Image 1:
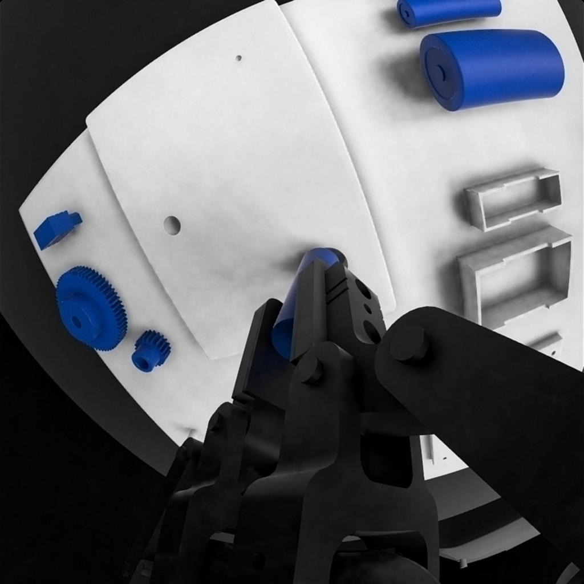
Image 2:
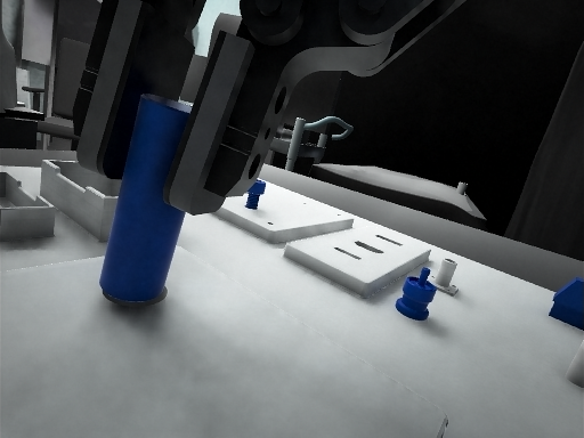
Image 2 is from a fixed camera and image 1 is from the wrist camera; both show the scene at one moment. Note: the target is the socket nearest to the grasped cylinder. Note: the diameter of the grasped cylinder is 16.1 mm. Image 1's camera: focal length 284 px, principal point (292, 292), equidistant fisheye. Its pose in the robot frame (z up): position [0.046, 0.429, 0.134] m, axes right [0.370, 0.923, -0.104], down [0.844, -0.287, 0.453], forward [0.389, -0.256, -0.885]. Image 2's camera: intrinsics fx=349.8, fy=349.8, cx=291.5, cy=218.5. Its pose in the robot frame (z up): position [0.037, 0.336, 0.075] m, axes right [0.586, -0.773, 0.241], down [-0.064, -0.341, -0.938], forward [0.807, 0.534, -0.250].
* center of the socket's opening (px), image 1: (328, 266)
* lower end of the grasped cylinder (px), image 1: (320, 265)
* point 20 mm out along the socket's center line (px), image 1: (328, 286)
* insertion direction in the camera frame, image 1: [0.10, -0.45, 0.89]
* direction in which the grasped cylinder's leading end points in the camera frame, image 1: [0.21, -0.51, 0.84]
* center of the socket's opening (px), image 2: (136, 289)
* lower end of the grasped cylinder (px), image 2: (132, 284)
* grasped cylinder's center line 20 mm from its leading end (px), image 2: (149, 219)
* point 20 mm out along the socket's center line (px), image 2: (145, 223)
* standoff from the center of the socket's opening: 3.4 mm
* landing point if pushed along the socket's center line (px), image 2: (130, 296)
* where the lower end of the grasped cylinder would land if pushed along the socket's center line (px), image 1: (320, 262)
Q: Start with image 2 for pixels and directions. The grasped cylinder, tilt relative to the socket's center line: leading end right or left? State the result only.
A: left
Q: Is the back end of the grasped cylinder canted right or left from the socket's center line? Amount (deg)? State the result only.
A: 5 deg right
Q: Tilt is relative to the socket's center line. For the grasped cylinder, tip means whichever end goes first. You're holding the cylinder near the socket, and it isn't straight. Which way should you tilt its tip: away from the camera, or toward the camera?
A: toward
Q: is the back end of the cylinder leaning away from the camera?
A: no
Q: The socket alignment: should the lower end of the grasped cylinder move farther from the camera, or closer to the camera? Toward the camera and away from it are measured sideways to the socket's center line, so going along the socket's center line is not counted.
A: farther
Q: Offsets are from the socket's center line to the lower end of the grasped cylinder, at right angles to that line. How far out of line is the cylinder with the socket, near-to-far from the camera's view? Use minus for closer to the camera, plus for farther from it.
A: -3.4 mm
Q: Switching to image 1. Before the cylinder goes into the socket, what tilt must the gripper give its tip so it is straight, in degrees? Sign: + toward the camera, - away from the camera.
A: -4°
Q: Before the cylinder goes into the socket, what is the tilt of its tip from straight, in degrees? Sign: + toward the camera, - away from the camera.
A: +4°
